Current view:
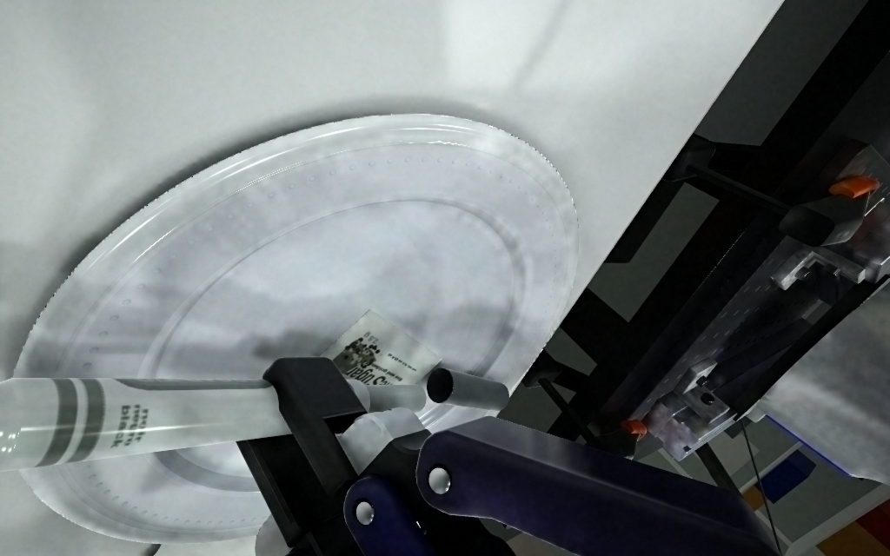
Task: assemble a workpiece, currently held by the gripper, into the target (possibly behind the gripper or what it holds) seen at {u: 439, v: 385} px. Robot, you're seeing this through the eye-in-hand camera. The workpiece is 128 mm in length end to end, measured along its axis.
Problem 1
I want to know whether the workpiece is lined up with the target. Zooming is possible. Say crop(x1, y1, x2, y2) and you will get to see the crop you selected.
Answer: crop(300, 290, 490, 480)
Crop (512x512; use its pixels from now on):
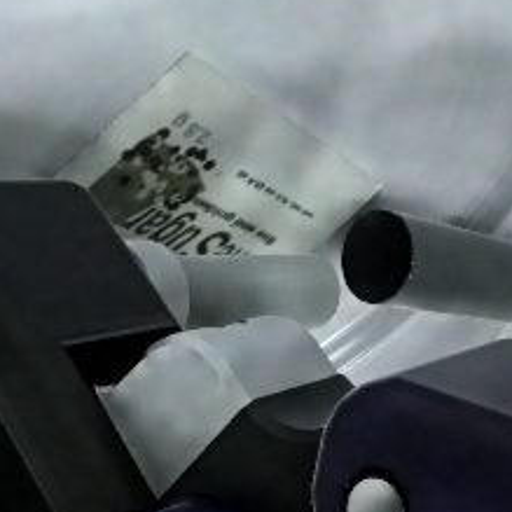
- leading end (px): [309, 291]
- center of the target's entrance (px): [376, 255]
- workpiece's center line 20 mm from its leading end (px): [226, 296]
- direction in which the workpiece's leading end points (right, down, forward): [0.49, 0.21, 0.85]
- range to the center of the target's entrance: 18.3 cm
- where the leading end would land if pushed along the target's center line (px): [360, 299]
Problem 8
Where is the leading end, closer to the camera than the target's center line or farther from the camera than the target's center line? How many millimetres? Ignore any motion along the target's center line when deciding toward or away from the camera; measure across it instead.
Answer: 2 mm farther
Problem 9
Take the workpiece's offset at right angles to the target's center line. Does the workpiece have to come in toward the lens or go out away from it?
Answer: in
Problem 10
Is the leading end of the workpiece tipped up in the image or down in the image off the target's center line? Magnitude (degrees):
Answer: 6° up
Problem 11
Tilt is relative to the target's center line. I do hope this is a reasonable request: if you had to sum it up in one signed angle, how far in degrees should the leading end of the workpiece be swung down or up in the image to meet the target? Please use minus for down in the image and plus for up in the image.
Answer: -6°
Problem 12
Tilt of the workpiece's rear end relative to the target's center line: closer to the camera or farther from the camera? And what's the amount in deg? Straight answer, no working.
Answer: 10° closer
